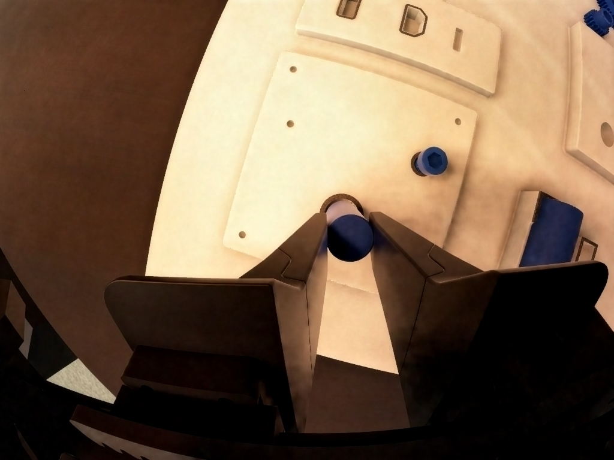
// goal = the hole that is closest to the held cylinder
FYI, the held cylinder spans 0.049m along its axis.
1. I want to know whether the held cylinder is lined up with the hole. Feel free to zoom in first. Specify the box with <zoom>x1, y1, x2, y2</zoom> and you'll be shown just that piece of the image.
<zoom>290, 170, 390, 270</zoom>
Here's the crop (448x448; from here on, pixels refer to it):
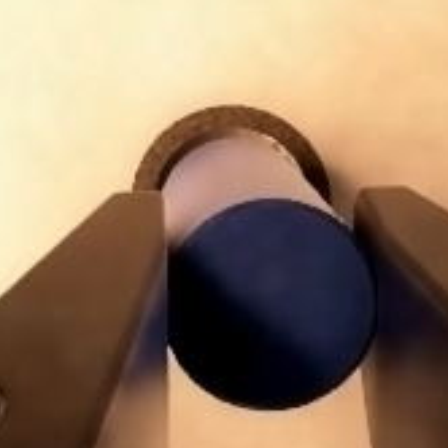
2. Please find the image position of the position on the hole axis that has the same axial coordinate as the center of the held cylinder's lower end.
[232, 207]
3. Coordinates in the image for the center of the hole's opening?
[231, 205]
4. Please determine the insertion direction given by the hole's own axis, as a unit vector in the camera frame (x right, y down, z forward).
[0.08, -0.11, 0.99]
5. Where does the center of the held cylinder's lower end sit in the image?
[233, 211]
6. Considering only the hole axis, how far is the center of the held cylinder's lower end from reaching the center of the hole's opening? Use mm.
Unclear from nearly end-on: probably 0 to 9 mm. A look from the side would settle it.
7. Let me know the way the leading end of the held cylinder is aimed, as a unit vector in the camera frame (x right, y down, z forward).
[0.05, -0.18, 0.98]
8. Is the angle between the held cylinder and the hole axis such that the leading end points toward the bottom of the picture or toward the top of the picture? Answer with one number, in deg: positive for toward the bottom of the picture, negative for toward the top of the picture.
-4.3
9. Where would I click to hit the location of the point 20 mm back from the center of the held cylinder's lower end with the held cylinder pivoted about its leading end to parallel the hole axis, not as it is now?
[242, 225]
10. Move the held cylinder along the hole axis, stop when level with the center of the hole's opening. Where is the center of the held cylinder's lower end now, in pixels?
[232, 209]
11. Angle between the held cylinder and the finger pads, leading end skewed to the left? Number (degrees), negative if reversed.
-0.1
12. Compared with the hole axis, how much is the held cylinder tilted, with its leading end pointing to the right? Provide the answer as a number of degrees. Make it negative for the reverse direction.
-1.2
